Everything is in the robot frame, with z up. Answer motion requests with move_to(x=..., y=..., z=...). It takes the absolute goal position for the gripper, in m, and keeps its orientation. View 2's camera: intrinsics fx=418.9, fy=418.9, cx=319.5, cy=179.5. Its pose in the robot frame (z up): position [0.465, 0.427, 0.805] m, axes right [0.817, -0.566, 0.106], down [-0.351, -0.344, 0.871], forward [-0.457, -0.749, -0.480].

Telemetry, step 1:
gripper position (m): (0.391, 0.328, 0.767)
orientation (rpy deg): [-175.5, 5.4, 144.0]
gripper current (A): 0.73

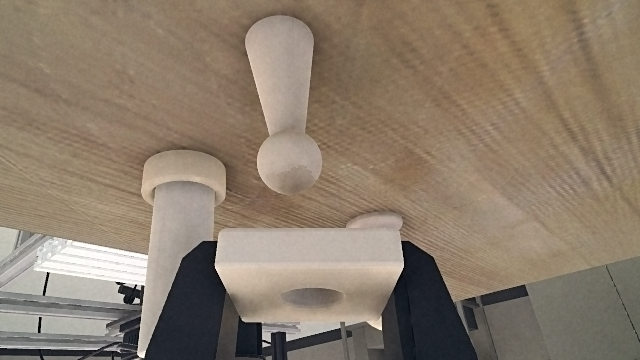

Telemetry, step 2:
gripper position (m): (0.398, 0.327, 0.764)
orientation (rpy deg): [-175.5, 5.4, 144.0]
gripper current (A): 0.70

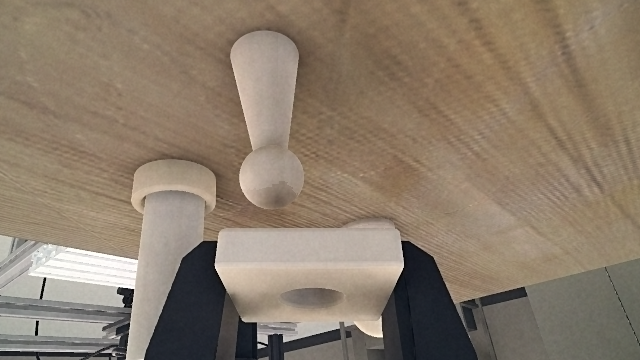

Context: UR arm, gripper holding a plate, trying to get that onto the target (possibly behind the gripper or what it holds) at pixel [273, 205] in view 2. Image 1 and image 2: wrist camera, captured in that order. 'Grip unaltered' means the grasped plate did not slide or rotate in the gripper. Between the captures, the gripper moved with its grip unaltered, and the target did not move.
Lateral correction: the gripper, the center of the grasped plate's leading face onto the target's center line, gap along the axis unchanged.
move_to(x=0.391, y=0.333, z=0.764)
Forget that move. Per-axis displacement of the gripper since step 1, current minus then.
(0.007, -0.001, -0.003)
